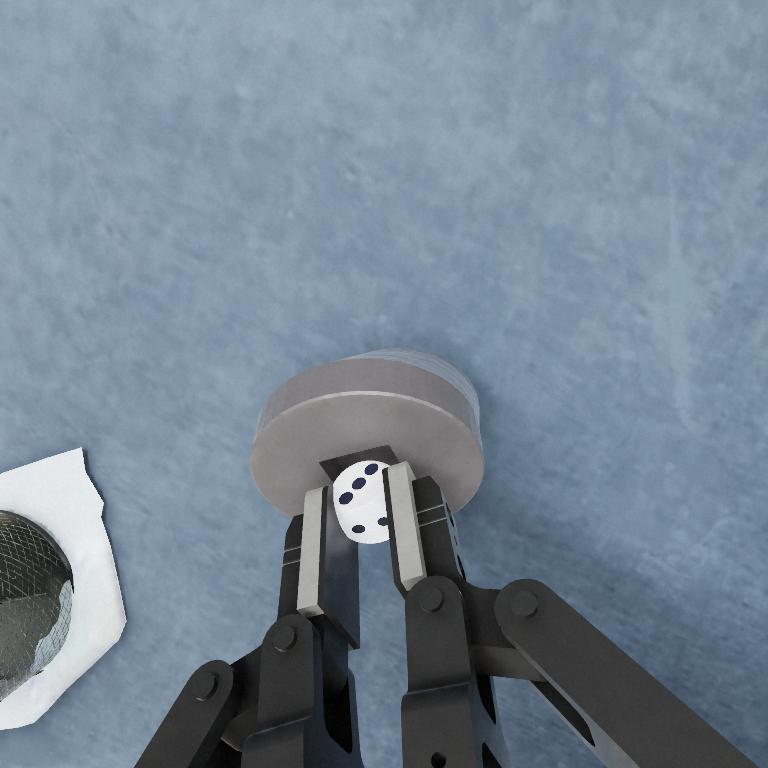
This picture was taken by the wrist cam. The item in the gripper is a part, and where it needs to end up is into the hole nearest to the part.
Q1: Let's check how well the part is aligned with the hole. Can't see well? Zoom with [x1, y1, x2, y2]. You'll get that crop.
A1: [290, 370, 480, 560]
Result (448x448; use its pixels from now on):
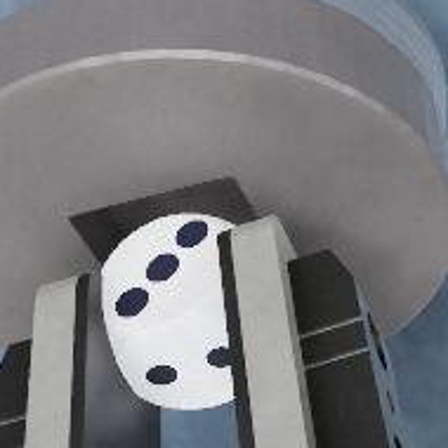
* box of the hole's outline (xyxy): [65, 175, 293, 313]
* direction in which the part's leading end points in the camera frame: [-0.05, -0.61, 0.79]
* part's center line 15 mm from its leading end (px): [191, 356]

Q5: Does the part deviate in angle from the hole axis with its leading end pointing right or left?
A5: left
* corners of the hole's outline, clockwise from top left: [65, 216], [233, 175], [293, 278], [137, 313]
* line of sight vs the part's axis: 47.2°
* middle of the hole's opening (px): [182, 248]
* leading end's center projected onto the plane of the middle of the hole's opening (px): [187, 226]

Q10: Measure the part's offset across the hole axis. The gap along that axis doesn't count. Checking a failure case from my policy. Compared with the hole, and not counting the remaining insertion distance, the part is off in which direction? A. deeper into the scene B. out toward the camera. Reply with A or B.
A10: B

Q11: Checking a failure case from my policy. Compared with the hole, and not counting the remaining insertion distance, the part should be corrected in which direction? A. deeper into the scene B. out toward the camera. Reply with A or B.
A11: A

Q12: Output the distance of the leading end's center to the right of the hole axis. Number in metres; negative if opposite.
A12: +0.001

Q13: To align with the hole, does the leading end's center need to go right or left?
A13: left

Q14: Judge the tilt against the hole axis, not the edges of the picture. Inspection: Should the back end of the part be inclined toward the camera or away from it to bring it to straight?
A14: The back end should be inclined 6.2° away from the camera.

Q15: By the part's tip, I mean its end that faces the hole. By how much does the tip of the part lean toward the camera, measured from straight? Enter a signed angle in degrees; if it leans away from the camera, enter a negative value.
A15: -6.2°
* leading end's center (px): [187, 259]
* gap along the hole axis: 0.005 m
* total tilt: 6.8°
